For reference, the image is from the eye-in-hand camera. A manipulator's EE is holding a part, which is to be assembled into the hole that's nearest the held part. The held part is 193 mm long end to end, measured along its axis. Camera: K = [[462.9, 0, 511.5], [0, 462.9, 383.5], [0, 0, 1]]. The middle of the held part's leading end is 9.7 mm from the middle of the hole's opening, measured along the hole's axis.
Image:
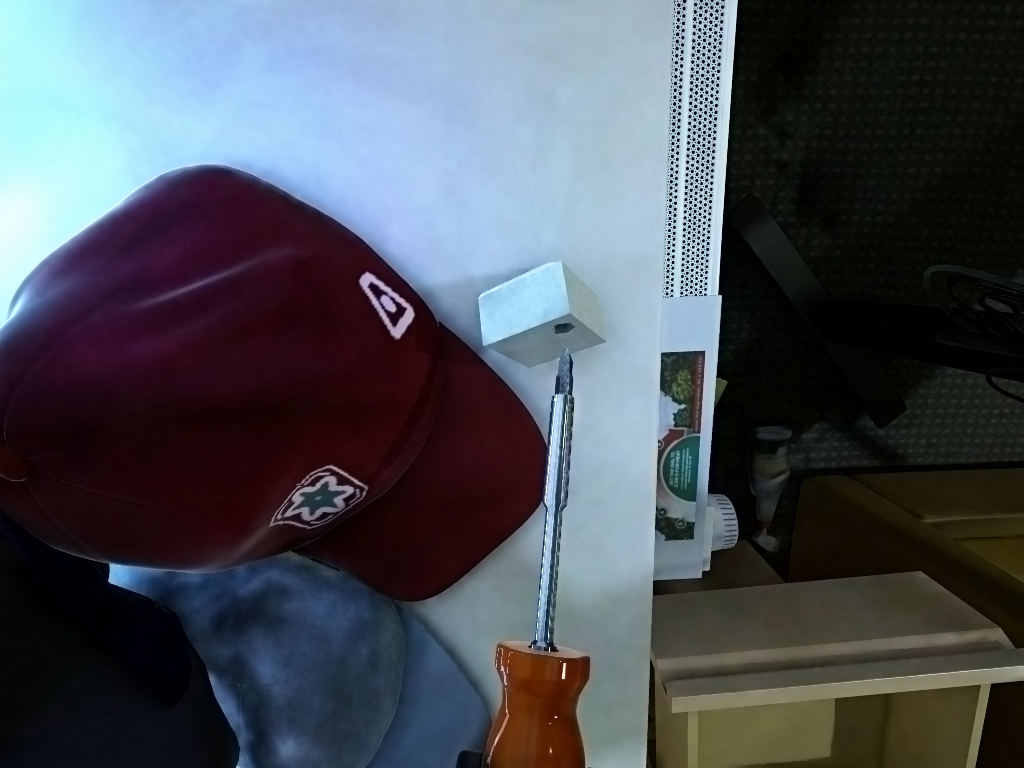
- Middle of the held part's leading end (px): (567, 348)

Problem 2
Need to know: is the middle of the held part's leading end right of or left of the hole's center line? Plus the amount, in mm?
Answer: 0.5 mm right

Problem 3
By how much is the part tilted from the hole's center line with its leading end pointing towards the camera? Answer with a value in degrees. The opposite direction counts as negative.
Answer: -5

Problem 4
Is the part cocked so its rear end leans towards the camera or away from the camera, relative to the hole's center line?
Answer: Towards
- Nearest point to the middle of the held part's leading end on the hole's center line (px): (566, 349)
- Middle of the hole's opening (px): (562, 328)

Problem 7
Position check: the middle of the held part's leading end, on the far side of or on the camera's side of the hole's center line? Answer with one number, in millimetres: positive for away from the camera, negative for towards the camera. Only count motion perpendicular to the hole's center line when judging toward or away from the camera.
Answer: -1.0
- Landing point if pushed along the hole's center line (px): (563, 327)
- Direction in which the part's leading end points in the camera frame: [0.11, -0.92, 0.38]

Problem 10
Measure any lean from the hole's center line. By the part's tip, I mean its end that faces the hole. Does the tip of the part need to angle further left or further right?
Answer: Further left

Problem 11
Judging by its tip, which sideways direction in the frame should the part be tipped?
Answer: Left
